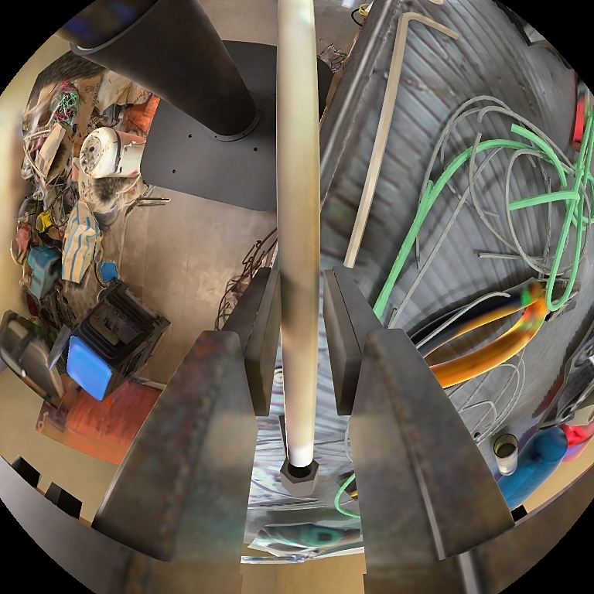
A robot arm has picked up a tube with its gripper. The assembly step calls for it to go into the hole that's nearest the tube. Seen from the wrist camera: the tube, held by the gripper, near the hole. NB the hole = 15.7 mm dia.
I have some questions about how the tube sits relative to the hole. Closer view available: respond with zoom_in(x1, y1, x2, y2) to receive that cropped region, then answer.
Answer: zoom_in(230, 380, 350, 500)
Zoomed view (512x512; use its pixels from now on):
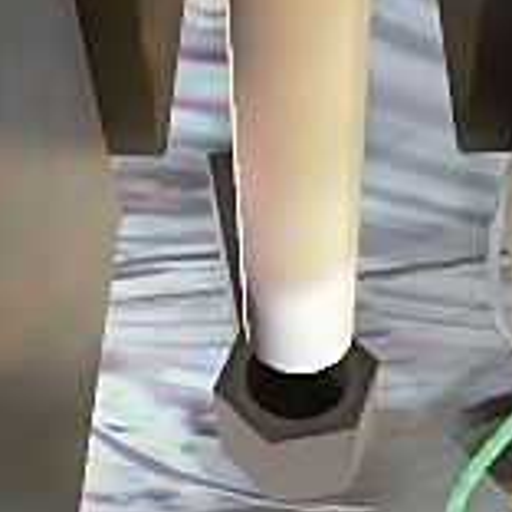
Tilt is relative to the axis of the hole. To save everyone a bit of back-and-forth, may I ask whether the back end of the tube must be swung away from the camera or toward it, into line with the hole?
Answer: Toward
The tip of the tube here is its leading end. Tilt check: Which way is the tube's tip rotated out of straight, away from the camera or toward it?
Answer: The tip is rotated 4° toward the camera.
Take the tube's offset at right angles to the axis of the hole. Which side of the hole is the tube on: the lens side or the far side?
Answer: the lens side
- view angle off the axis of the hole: 27°
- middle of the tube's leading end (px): (299, 333)
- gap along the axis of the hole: 1.66 cm
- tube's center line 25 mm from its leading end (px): (299, 224)
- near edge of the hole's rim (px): (297, 420)
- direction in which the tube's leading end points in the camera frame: [0.01, 0.95, 0.32]
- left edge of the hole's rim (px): (243, 375)
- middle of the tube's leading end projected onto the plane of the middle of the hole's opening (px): (299, 383)
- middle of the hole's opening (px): (297, 375)
